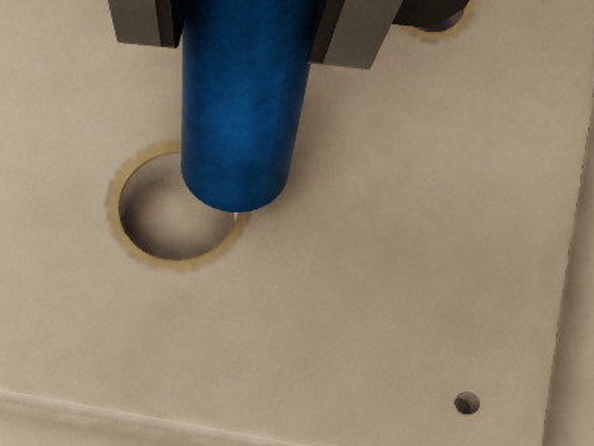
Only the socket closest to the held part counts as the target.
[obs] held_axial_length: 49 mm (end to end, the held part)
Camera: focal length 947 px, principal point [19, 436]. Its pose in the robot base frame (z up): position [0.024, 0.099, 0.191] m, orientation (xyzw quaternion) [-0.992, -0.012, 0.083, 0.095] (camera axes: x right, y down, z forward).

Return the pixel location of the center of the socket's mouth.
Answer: [178, 204]
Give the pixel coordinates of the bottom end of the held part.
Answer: [234, 169]
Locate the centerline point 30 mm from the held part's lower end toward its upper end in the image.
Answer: [250, 24]
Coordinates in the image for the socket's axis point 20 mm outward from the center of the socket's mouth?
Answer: [178, 139]
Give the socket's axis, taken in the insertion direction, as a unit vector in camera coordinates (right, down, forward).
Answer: [0.16, 0.19, 0.97]
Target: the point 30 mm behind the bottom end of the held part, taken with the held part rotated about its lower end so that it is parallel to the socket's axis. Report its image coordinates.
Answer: [248, 52]
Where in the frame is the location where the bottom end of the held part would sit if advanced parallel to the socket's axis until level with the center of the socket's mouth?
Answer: [233, 177]
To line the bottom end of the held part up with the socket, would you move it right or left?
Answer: left
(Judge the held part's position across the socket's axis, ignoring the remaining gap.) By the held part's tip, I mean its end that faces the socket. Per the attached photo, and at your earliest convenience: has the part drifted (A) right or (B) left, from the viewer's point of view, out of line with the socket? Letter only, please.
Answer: A
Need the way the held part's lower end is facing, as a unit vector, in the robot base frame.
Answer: [-0.01, -0.13, -0.99]
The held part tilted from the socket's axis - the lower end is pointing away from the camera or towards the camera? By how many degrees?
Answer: towards, 7°
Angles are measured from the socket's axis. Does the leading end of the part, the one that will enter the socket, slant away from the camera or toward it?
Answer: toward
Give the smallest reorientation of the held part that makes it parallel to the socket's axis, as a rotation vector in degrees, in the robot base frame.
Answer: [7, 0, 0]
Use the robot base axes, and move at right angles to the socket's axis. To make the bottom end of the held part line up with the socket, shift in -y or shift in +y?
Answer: -y
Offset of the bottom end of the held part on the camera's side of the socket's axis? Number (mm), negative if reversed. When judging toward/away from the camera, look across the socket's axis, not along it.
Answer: -4.5
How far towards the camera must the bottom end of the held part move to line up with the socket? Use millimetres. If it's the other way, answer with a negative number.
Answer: 4.5
